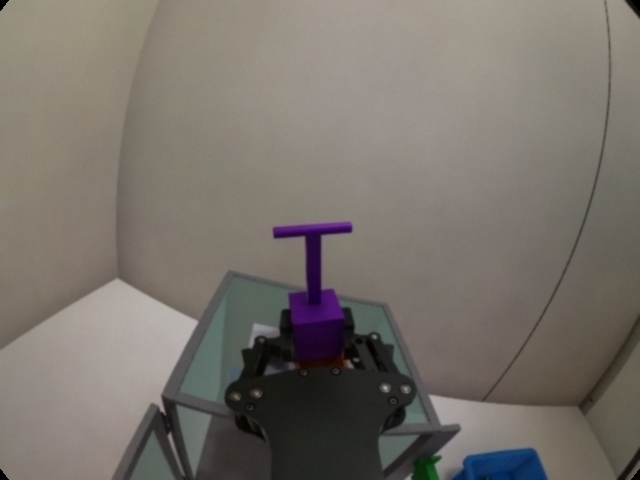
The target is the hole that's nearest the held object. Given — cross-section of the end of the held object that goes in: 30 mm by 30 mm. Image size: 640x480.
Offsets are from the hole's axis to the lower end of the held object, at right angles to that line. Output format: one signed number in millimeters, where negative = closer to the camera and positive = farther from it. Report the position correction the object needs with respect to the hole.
-5.5

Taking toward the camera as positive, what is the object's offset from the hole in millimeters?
-5.5 mm

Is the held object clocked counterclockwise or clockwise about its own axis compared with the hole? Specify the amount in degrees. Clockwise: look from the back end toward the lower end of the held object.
8 deg counterclockwise

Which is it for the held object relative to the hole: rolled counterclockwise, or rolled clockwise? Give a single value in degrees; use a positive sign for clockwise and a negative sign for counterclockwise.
-8

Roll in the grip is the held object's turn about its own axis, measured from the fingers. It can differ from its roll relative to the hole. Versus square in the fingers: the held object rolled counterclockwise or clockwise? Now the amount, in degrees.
7 deg counterclockwise

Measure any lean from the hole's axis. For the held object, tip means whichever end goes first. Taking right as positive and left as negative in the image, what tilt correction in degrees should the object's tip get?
-13°

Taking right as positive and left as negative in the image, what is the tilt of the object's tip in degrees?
13°

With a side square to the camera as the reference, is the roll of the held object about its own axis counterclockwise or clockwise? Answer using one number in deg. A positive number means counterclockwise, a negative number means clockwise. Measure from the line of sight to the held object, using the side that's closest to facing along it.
9

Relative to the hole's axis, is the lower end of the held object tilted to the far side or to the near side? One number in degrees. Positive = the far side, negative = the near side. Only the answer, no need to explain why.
9

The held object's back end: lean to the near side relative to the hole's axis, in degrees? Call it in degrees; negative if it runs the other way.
9

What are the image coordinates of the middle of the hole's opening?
(321, 358)

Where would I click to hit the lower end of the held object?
(315, 342)

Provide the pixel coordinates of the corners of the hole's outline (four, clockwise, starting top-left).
(299, 340), (340, 346), (345, 377), (299, 371)

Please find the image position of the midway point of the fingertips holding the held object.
(316, 321)

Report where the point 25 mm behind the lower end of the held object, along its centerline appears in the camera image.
(315, 315)

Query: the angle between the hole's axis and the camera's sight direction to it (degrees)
48

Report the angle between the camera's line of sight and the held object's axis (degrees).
43

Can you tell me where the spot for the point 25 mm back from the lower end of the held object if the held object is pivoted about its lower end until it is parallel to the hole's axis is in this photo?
(325, 314)

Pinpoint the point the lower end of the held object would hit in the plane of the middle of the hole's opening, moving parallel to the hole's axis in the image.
(313, 349)

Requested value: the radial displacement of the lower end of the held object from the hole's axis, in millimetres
9.4
